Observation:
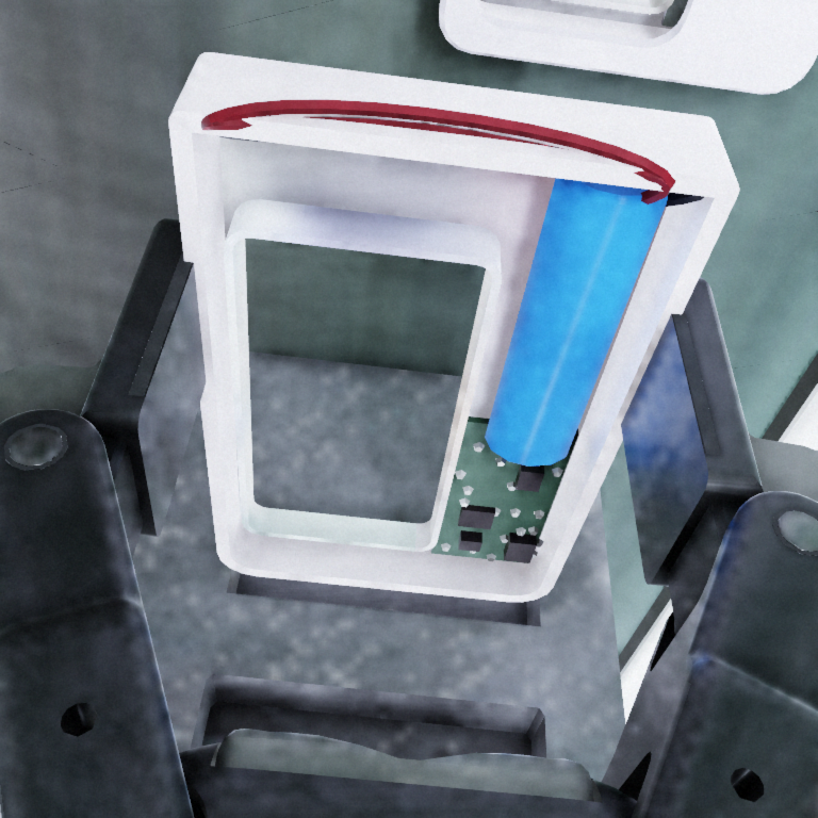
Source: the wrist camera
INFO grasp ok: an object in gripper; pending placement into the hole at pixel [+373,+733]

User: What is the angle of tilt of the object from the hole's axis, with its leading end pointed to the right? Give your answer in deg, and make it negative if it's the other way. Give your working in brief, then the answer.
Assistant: Leading end at (385, 565)
50 mm back along its center line: (414, 386)
If it were straight, that would be at (412, 389)
The difference has a component of 1.3 px to the right
At about 6.52 px/mm, that's 1.3 / 6.52 = 0.2 mm
Its back end leans asin(0.2 / 50) = 0° that way
So: 0

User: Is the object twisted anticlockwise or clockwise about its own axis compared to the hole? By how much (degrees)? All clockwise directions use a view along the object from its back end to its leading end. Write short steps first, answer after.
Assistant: Across its leading end, its midline runs from (240, 550) to (528, 580)
Matched to the hole, that would run from (240, 549) to (528, 581)
So it's rolled about 1° anticlockwise
So: 1 deg anticlockwise

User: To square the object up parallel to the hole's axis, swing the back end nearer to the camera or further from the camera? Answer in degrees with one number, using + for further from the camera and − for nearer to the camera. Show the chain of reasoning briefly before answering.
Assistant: If it were straight, the object would be seen about 32° from end-on
It's seen about 33° from end-on
Its back end leans 33 - 32 = 1° further from the camera, so its leading end points nearer to the camera
So: -1

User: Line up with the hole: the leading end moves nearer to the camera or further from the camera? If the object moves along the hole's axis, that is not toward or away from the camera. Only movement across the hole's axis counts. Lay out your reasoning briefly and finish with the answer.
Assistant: Leading end at (385, 565), hole at (373, 733)
Gap along the axis ≈ 21.8 mm
Pushed straight in, it lands at (376, 620)
Its miss has a component of 111.5 px further from the camera
Scale that way ≈ 4.62 px/mm
Offset = 111.5 / 4.62 = 24.1 mm
So: nearer
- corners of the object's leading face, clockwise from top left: (245, 527), (527, 556), (529, 604), (234, 574)
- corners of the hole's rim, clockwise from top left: (207, 673), (544, 708), (548, 796), (187, 759)
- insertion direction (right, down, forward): [-0.10, 0.67, 0.74]
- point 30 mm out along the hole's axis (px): (386, 662)
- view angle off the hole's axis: 22 deg
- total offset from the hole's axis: 24.3 mm
